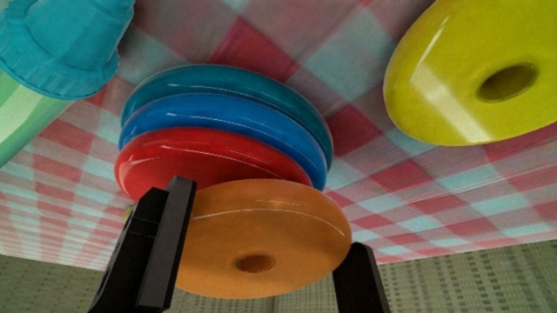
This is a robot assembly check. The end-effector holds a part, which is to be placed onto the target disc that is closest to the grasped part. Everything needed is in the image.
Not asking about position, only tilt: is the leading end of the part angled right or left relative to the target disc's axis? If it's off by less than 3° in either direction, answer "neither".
Left
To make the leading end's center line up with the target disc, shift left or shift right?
Left
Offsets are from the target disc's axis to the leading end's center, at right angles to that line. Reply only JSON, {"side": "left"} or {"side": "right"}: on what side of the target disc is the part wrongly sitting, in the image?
{"side": "right"}
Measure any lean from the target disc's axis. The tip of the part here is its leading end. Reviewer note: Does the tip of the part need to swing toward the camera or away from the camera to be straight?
The tip needs to swing 16° toward the camera.
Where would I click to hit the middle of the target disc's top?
[216, 205]
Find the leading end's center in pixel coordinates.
[255, 237]
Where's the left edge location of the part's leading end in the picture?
[159, 236]
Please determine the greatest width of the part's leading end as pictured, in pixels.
184 px
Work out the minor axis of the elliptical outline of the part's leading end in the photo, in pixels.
100 px
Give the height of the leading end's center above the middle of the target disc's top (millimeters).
14.0 mm
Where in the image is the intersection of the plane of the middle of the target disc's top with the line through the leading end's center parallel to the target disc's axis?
[258, 210]
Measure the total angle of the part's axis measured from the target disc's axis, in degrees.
17°
